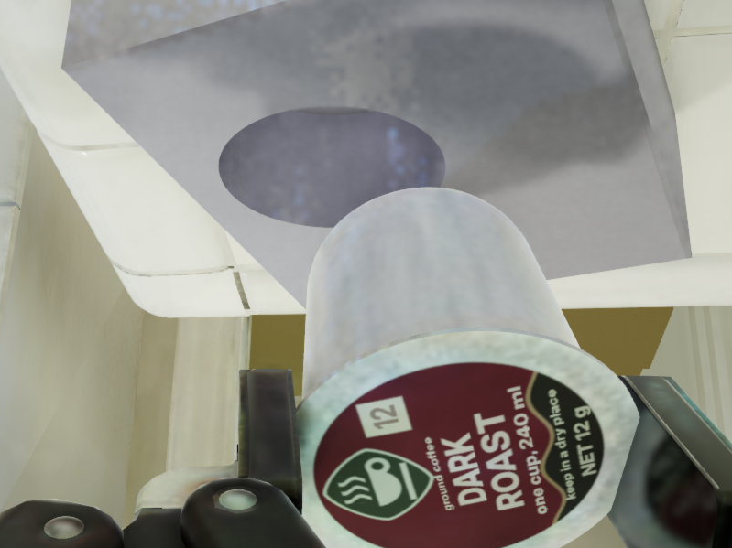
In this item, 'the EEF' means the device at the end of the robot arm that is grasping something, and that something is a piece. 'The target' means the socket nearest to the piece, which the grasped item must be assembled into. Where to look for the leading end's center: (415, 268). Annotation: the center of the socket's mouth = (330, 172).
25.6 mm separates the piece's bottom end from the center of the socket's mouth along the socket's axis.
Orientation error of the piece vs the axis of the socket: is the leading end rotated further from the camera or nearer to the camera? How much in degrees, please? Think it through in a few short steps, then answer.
If it were straight, the piece would be seen about 63° from end-on
It's seen about 39° from end-on
Its rear end leans 63 - 39 = 24° nearer to the camera, so its leading end points further from the camera
Answer: 24° further

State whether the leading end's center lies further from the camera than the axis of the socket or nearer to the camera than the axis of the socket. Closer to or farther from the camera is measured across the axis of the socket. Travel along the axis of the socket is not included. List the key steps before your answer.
Leading end at (415, 268), socket at (330, 172)
Gap along the axis ≈ 25.6 mm
Pushed straight in, it lands at (415, 143)
Its miss has a component of 27.9 px nearer to the camera
Scale that way ≈ 2.94 px/mm
Offset = 27.9 / 2.94 = 9.5 mm
Answer: nearer

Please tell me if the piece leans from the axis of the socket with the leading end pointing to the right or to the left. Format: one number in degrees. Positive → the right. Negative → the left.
-6
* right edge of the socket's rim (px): (445, 171)
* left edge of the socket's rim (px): (219, 173)
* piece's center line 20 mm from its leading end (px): (431, 345)
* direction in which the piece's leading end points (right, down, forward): [0.02, -0.65, 0.76]
